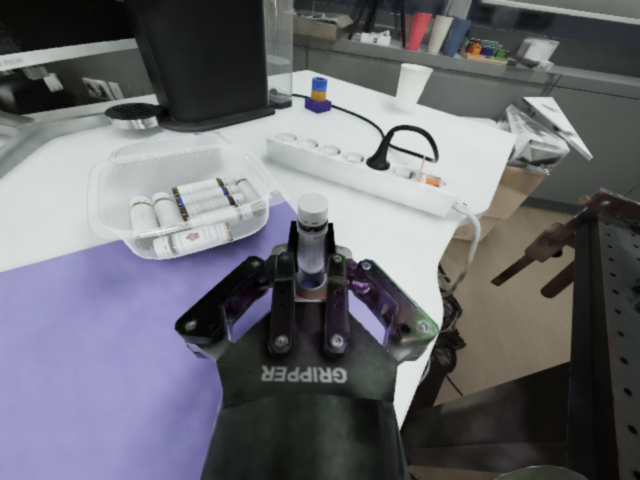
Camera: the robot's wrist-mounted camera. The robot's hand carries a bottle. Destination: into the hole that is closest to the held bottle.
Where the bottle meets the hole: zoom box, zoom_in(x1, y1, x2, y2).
zoom_in(250, 170, 380, 300)
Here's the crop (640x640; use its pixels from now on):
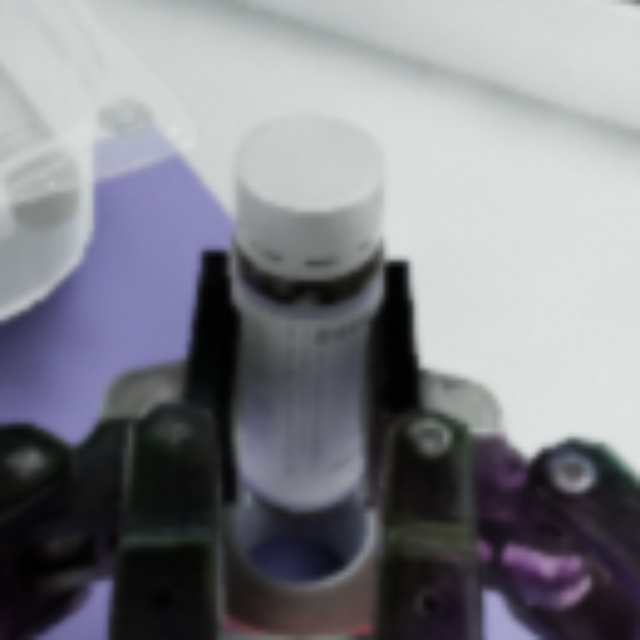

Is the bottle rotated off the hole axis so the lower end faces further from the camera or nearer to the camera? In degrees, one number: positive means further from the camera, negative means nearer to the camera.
3
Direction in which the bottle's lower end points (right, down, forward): [-0.04, 0.64, 0.76]
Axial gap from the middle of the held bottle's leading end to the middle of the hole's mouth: 19 mm
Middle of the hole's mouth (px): (302, 524)
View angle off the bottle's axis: 34°

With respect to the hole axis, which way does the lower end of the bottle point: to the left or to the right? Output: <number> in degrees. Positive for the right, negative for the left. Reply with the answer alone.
3

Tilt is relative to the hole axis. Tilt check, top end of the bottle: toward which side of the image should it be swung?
Right
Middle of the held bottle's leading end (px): (301, 469)
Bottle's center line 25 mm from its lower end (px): (304, 388)
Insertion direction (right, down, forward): [-0.10, 0.68, 0.73]
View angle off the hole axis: 34°
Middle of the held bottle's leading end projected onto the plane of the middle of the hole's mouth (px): (294, 525)
